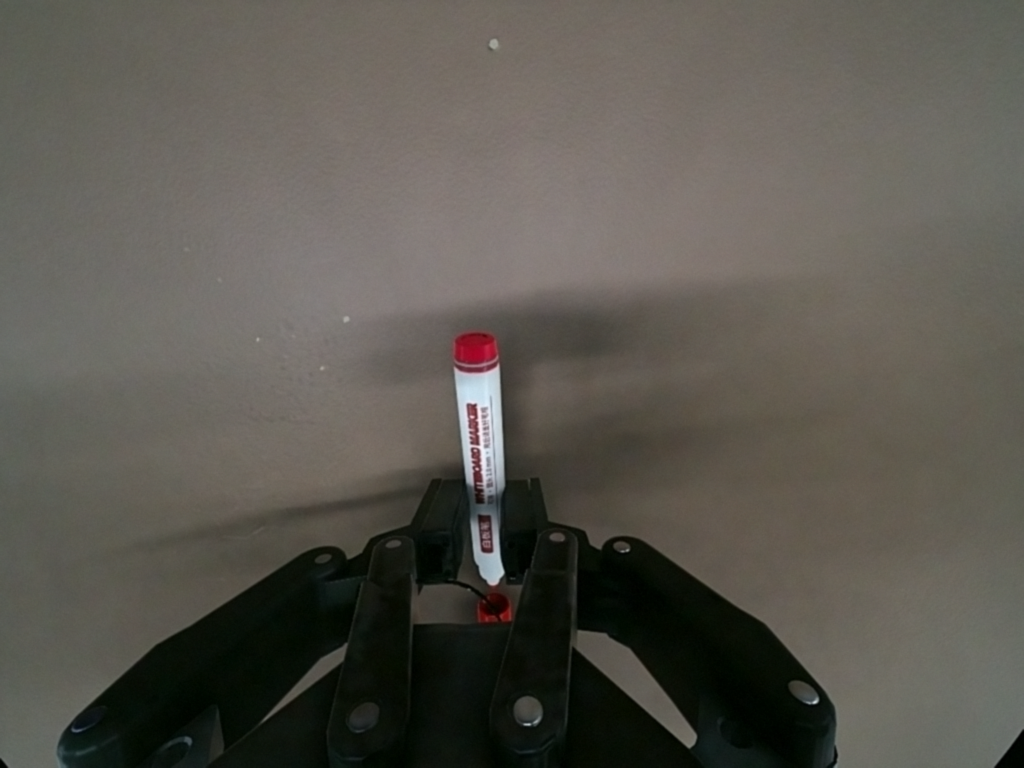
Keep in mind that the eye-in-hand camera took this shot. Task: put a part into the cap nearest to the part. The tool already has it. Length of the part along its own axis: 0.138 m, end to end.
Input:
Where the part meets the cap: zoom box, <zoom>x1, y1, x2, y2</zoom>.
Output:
<zoom>410, 520, 540, 650</zoom>
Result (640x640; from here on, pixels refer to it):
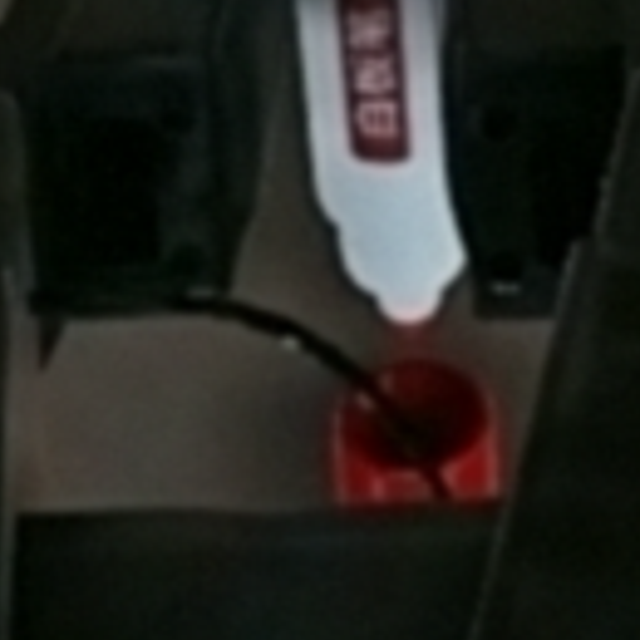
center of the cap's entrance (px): (414, 414)
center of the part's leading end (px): (412, 329)
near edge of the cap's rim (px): (416, 465)
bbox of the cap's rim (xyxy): [349, 366, 478, 465]
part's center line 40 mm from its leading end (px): (391, 61)
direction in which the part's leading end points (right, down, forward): [0.03, 0.88, 0.47]
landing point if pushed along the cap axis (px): (414, 403)
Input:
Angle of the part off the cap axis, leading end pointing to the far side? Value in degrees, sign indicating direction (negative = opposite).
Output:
+15
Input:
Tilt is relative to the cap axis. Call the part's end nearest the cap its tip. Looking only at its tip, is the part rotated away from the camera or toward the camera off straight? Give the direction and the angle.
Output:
Away from the camera, 15°
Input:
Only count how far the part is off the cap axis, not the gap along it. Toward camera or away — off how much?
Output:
1.5 mm away from the camera.
